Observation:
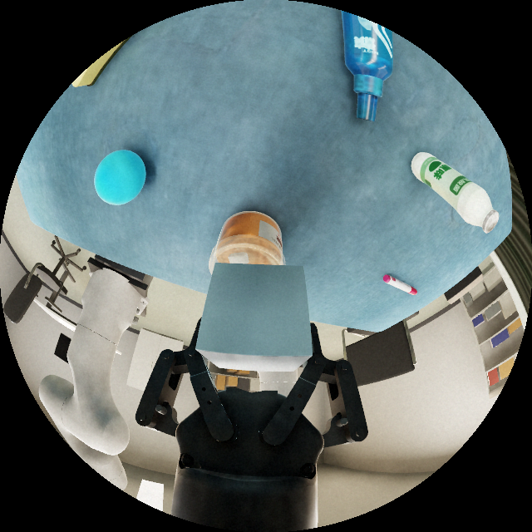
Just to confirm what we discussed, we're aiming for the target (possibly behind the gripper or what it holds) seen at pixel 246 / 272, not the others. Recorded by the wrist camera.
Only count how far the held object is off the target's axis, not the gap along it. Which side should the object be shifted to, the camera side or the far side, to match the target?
The far side, 17.5 mm.
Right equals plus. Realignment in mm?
-14.1 mm
